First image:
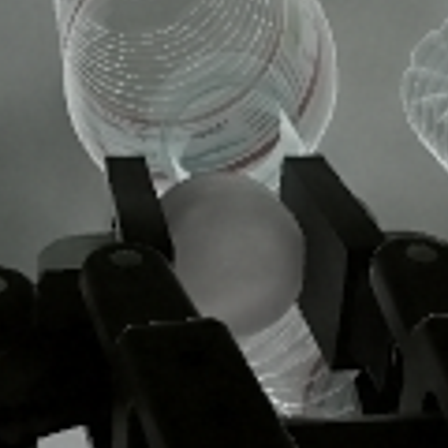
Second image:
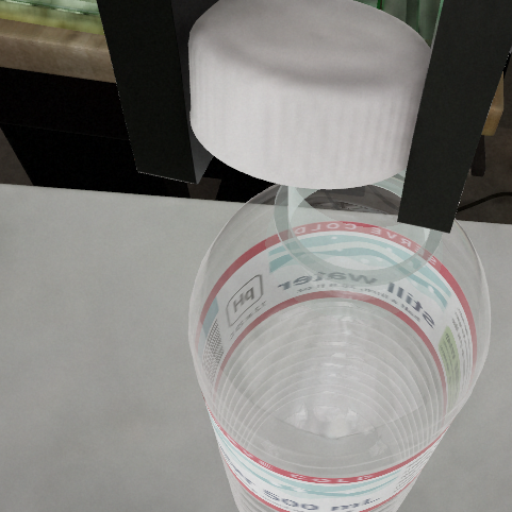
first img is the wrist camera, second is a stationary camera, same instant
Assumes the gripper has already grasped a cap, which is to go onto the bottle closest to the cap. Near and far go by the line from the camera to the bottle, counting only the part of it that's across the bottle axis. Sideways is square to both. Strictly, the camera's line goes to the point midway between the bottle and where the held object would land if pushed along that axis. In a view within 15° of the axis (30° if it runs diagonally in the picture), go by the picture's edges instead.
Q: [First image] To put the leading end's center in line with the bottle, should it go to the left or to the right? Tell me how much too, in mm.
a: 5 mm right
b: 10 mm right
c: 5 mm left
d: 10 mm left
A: b
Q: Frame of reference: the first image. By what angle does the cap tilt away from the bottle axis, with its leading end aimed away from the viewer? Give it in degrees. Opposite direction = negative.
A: 11.3
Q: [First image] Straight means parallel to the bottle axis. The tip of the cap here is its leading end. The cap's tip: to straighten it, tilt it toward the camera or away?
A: Toward, by 11.3°.
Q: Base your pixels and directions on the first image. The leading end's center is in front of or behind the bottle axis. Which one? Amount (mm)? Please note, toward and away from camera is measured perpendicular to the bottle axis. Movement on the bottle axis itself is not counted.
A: 4 mm behind
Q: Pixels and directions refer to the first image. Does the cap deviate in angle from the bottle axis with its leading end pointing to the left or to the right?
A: left
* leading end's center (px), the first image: [216, 246]
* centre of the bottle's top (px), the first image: [230, 143]
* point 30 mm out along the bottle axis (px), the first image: [266, 217]
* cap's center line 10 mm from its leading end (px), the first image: [228, 266]
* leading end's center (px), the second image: [312, 119]
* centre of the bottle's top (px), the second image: [362, 209]
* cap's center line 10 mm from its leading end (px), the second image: [319, 43]
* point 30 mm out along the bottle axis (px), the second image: [384, 66]
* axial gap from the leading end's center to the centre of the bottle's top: 26 mm
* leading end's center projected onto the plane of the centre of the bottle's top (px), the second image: [307, 238]
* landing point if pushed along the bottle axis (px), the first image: [192, 180]
